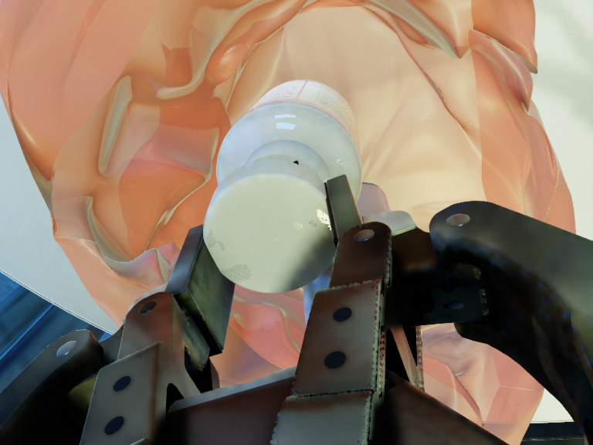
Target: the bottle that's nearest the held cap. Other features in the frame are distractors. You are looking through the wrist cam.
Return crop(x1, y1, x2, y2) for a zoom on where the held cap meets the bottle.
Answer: crop(160, 120, 380, 340)
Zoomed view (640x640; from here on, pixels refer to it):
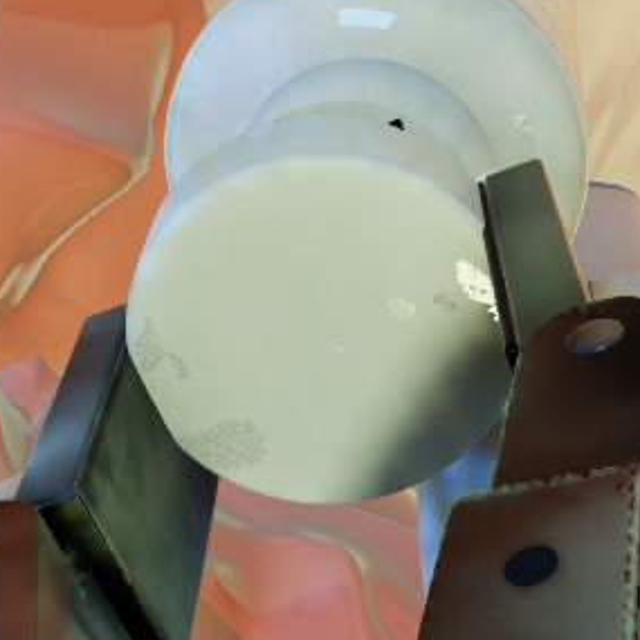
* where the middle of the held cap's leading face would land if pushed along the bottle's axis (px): (345, 244)
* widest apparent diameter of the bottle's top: 272 px
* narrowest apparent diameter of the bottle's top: 249 px

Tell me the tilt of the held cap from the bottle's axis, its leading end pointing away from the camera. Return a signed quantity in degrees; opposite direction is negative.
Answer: 0
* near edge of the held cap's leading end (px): (388, 124)

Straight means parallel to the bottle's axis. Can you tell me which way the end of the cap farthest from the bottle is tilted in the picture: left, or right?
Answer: Right

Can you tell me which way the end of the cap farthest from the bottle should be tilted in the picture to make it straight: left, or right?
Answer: Left

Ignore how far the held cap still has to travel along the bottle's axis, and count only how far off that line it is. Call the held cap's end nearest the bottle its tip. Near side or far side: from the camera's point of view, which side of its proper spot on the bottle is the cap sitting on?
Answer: Far side

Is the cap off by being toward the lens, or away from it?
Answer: Away from the lens, 1.6 mm.
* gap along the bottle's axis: 13.7 mm
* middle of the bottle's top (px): (350, 232)
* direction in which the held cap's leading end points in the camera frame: [-0.02, -0.45, 0.89]
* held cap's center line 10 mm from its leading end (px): (325, 337)
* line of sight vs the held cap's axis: 26 degrees
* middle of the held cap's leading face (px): (328, 292)
